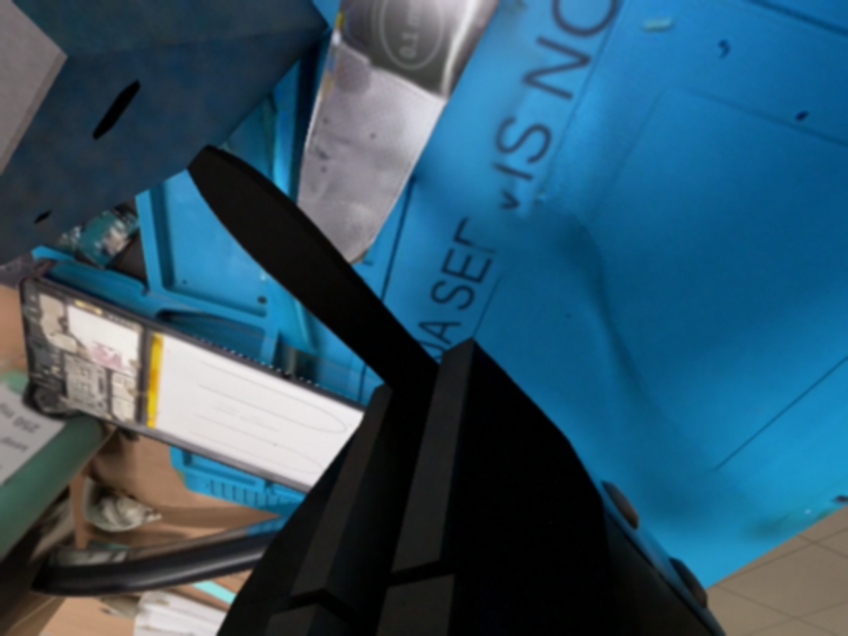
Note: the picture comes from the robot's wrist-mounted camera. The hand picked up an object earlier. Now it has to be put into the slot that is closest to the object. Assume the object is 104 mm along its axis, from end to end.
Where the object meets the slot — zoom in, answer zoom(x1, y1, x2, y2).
zoom(0, 0, 450, 450)
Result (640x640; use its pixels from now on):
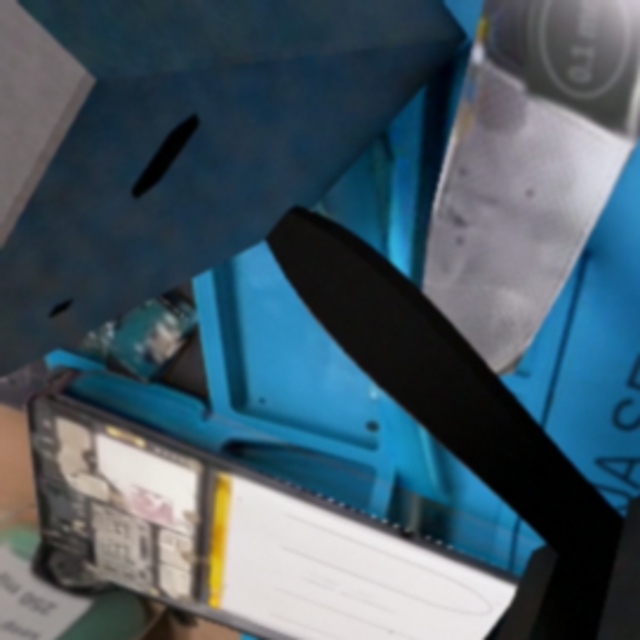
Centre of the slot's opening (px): x=164, y=158
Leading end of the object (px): x=282, y=222
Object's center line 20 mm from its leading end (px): x=437, y=380
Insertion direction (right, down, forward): [-0.62, -0.68, -0.39]
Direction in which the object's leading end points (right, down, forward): [-0.63, -0.70, -0.33]
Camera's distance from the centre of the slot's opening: 7.9 cm
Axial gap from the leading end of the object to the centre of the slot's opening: 12 mm
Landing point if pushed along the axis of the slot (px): x=168, y=106
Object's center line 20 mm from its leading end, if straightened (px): x=437, y=378

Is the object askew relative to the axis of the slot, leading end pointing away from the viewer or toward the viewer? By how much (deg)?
Away, 4 deg

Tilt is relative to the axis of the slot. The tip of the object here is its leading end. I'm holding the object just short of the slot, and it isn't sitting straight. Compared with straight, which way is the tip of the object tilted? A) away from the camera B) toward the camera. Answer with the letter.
A

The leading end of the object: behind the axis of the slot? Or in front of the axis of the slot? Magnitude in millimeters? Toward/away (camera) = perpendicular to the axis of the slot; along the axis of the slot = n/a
In front, 9 mm

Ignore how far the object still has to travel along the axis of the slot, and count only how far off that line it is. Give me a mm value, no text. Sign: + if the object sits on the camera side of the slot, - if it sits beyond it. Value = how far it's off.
9

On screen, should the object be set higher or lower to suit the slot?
lower
